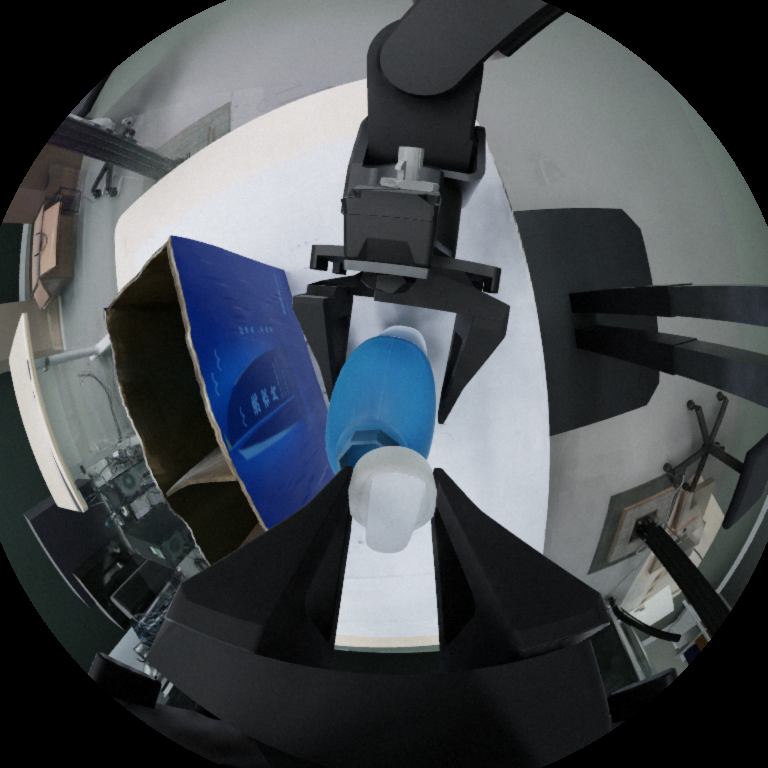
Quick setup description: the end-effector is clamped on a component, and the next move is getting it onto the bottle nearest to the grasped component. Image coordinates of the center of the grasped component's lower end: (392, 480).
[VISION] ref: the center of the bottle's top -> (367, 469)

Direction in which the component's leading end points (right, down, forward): [0.03, -0.30, 0.95]
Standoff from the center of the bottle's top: 2 mm
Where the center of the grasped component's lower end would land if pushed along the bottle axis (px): (393, 477)
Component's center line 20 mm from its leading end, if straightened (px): (387, 512)

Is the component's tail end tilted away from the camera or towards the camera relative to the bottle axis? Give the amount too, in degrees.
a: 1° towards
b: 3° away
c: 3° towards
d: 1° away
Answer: b

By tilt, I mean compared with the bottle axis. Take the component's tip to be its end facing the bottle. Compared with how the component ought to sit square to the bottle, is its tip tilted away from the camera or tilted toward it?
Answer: Toward it

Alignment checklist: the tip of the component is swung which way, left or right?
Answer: left

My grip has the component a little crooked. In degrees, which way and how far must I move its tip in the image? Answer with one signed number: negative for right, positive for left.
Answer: -5°

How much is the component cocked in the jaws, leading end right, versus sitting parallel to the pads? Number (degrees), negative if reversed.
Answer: 0

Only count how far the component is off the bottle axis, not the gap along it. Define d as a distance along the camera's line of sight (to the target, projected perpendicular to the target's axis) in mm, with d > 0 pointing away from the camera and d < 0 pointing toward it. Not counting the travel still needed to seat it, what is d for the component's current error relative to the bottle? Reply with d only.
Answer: 1

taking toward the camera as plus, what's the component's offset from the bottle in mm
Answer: -1 mm
